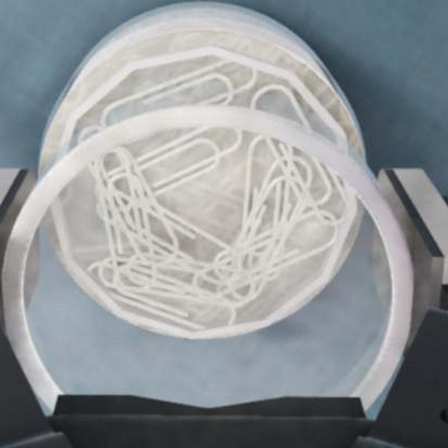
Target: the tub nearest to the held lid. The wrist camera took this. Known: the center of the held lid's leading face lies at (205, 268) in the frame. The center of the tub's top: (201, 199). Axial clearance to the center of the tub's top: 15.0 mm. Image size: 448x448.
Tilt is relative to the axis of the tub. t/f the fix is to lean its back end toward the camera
true
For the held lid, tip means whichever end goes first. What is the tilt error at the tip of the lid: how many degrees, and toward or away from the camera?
2° toward the camera
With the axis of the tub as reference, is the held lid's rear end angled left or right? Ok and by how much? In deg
0 degrees
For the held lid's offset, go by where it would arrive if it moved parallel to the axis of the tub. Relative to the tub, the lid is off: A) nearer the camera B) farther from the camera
B
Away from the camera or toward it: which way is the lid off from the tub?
away
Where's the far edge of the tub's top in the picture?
(205, 339)
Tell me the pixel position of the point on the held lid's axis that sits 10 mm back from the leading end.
(206, 298)
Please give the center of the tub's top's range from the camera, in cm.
15.4 cm
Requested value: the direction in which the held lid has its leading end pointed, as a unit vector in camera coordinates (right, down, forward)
[0.03, -0.31, 0.95]
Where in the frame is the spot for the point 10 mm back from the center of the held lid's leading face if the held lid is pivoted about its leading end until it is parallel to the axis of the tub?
(206, 296)
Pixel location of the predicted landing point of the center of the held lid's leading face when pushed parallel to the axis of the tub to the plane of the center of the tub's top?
(205, 232)
